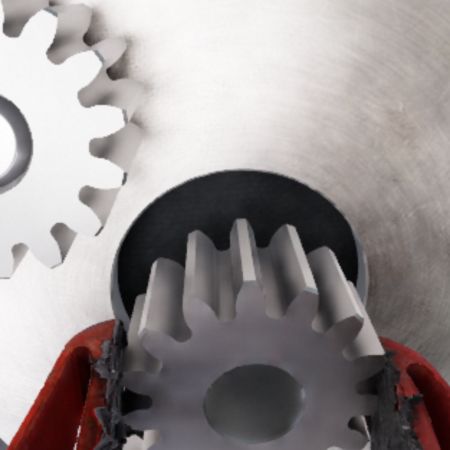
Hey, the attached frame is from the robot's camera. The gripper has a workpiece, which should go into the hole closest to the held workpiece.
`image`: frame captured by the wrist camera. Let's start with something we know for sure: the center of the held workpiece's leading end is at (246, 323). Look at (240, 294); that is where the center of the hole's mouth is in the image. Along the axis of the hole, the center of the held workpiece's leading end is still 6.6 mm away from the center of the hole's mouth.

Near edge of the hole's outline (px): (226, 171)
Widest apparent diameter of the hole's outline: 253 px
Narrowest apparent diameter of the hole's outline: 222 px
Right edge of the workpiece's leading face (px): (357, 309)
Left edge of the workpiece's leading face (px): (135, 334)
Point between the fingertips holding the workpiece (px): (250, 363)
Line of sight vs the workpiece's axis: 30°
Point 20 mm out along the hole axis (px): (246, 351)
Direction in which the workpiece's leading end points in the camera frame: [0.05, -0.34, 0.94]
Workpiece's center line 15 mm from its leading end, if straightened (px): (251, 369)
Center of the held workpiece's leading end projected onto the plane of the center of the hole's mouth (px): (244, 306)
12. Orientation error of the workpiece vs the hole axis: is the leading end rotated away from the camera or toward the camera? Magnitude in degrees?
Away, 1°
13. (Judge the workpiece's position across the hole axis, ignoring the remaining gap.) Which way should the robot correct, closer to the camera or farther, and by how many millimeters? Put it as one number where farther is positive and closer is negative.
-3 mm
